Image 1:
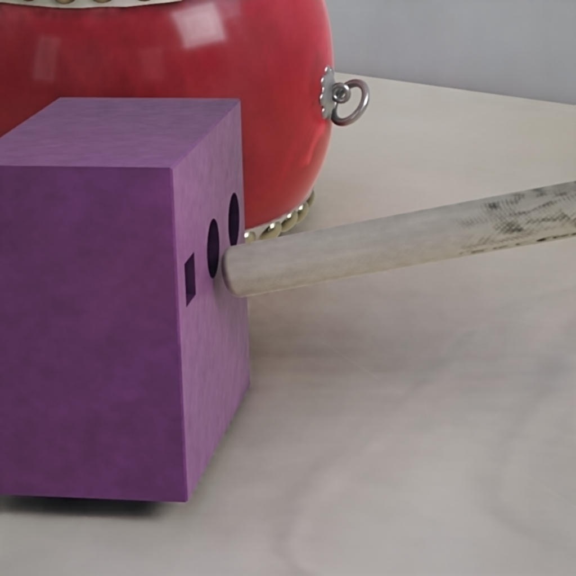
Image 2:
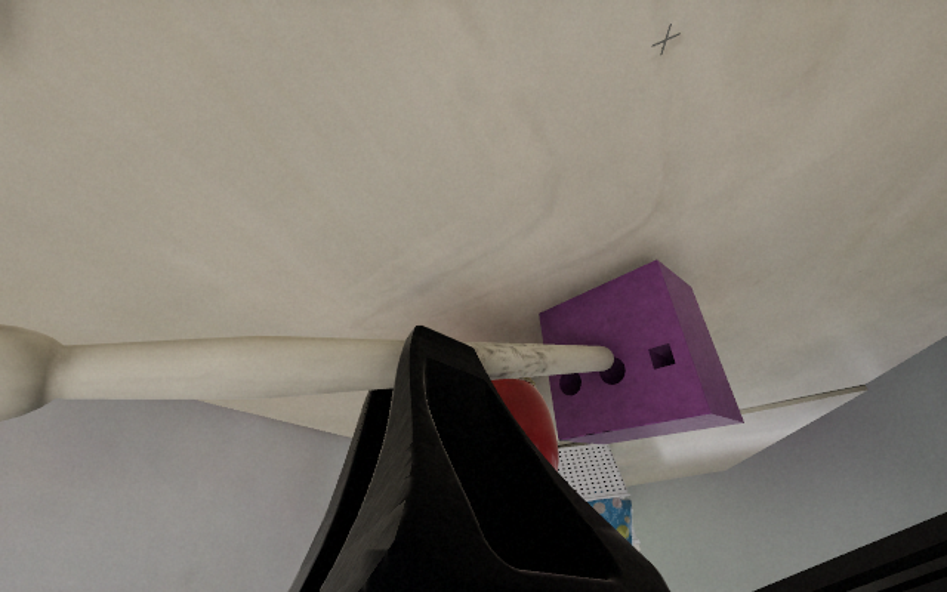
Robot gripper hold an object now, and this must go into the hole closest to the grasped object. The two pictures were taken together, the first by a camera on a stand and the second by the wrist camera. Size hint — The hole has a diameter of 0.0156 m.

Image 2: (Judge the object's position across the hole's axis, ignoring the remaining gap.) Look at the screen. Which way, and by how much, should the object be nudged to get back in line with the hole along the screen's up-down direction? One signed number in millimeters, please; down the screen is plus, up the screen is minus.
+5.0 mm

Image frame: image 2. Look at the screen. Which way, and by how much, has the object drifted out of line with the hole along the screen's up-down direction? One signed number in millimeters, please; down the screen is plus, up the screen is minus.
-5.0 mm

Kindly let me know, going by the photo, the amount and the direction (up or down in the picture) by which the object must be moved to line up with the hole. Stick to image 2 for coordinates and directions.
Down, 5.0 mm

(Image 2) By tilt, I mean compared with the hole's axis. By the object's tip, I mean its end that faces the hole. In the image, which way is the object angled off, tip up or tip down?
Tip up

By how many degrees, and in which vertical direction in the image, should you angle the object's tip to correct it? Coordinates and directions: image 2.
9° down

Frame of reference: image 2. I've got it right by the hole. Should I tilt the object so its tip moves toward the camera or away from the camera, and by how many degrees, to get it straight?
Tip toward the camera, 9°

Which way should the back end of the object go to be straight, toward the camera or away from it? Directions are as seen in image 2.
Away from the camera, by 9°.

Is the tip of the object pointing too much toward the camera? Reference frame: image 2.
No

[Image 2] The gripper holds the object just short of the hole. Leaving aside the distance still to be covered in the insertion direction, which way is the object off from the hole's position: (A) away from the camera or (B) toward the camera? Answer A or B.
A

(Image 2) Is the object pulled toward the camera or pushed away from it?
pushed

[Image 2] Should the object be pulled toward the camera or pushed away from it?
pulled
